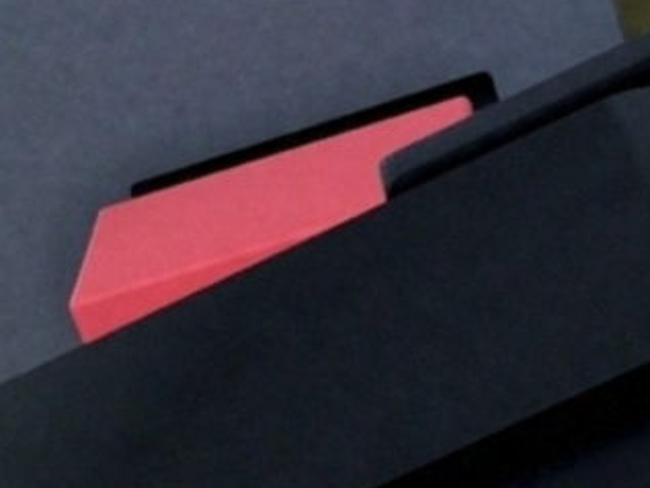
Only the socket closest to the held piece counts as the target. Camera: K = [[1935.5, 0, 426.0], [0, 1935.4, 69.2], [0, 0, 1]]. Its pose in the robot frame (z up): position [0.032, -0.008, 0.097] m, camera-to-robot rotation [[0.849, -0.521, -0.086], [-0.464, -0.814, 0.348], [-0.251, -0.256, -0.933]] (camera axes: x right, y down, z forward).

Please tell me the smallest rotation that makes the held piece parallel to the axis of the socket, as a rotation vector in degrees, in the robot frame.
[-5, 1, 1]
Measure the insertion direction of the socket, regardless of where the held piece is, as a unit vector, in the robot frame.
[0.00, 0.52, -0.85]
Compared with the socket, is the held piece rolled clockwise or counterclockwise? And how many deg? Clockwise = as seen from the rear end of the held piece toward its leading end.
0°
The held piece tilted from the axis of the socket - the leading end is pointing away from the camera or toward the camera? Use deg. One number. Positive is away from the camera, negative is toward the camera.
-4
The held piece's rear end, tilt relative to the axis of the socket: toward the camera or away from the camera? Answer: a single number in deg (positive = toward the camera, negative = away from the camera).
-4
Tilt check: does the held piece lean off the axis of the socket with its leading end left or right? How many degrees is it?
left, 2°
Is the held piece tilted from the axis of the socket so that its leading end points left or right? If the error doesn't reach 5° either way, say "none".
none
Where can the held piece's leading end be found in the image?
(311, 237)
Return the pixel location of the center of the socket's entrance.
(338, 215)
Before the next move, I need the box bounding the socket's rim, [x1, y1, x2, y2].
[127, 68, 546, 358]
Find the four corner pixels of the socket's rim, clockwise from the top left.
(127, 185), (489, 68), (546, 245), (191, 358)
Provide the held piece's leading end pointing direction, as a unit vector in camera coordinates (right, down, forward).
[-0.05, -0.28, 0.96]
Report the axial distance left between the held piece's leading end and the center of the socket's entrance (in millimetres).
7.6 mm
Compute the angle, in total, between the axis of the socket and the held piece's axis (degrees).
5°
